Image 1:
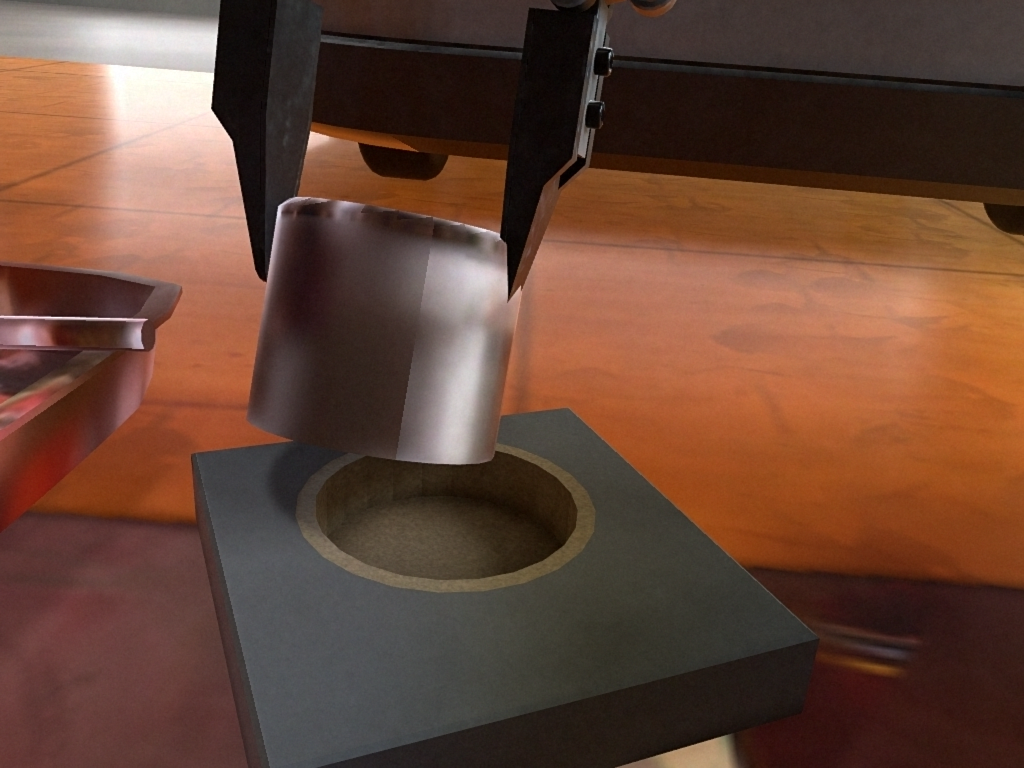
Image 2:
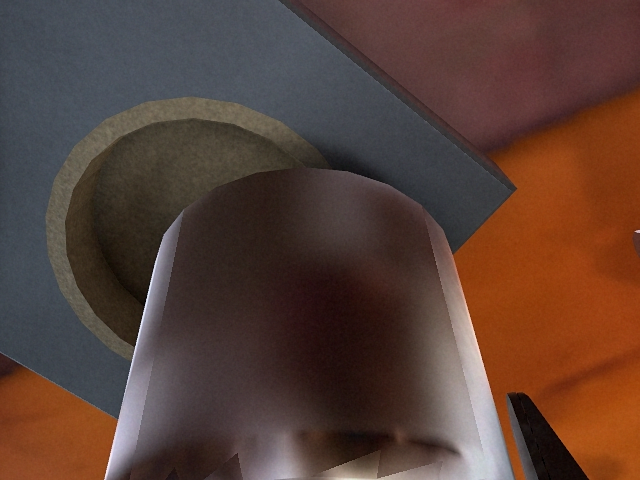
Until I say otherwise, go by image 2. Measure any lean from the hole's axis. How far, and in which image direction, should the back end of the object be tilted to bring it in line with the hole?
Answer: 9° to the left
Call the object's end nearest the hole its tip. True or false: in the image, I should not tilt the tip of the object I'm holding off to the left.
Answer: True
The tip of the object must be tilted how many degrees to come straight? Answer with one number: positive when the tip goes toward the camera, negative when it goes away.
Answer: -18°
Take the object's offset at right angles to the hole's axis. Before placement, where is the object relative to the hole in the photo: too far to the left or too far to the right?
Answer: It's too far to the right.
